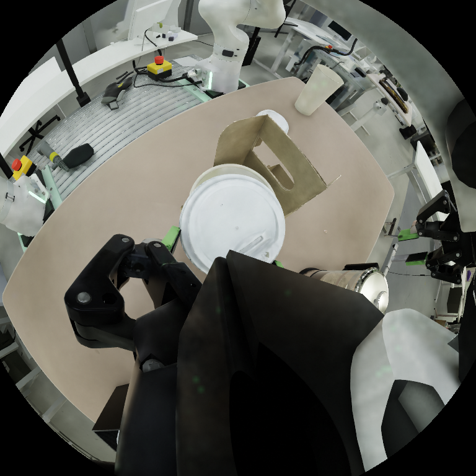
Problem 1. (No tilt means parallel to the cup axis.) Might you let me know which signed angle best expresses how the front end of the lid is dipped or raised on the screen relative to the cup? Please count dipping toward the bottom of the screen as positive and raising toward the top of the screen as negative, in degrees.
-12°
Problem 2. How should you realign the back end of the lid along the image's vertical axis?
Tilt it up
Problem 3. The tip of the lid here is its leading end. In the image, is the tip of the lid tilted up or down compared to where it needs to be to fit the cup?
up
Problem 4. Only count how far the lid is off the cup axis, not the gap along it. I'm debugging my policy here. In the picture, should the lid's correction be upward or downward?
Upward
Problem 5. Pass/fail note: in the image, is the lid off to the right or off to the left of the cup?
Off to the left
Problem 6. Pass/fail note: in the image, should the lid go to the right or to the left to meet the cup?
To the right
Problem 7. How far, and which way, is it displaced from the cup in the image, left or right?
4 mm left
